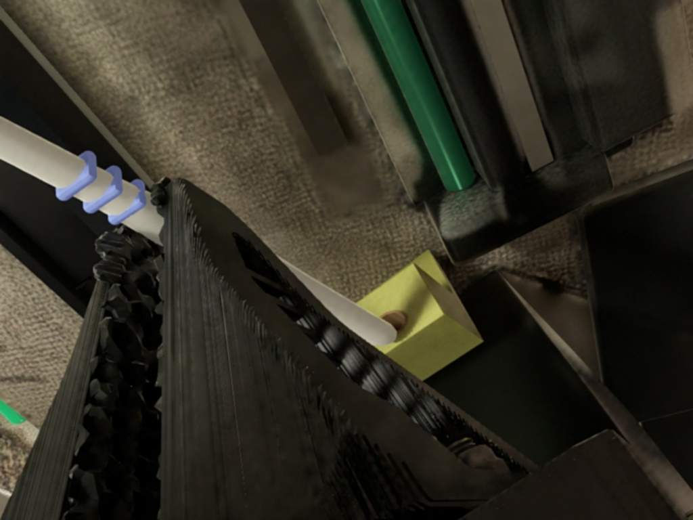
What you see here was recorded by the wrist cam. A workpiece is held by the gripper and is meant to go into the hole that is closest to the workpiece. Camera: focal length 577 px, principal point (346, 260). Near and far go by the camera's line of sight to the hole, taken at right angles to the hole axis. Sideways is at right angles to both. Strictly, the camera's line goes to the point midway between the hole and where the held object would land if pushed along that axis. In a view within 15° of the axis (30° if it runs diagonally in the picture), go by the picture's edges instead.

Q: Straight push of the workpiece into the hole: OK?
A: No. Shift the workpiece 4.4 mm up in the image and 3.9 mm away from the camera. Then guide it straight in.
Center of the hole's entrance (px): (389, 324)
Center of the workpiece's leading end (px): (390, 339)
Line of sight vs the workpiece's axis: 28°
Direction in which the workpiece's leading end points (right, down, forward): [0.48, 0.33, 0.81]
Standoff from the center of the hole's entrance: 2.6 mm
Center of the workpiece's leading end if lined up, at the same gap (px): (386, 322)
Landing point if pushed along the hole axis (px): (393, 341)
